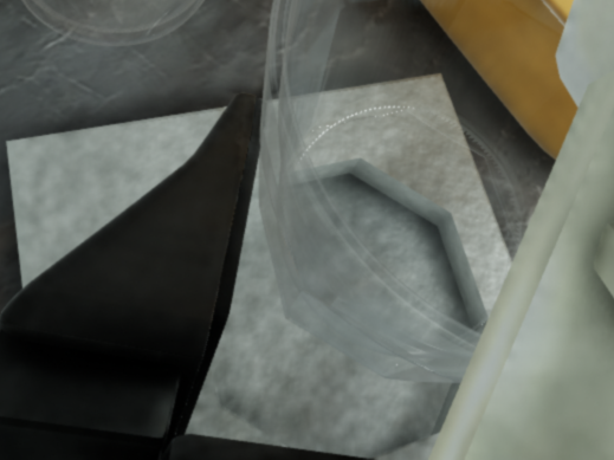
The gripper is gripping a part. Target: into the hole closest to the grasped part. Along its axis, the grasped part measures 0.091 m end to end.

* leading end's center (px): [393, 231]
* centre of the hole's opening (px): [347, 298]
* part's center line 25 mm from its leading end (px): [426, 199]
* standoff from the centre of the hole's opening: 10.4 mm
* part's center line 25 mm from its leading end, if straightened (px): [430, 192]
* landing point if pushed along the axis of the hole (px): [380, 245]
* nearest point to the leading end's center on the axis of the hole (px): [359, 286]
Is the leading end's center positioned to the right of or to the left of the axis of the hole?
right
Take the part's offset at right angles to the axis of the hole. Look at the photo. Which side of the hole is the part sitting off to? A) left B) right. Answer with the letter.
B
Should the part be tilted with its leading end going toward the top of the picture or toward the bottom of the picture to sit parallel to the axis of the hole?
down
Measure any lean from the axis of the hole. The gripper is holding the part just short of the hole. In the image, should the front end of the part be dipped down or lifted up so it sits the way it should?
down
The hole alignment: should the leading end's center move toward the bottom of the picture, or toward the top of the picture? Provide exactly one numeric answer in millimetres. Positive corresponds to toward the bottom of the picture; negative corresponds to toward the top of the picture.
13.3
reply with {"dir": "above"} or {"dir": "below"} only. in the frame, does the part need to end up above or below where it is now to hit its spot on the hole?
{"dir": "below"}
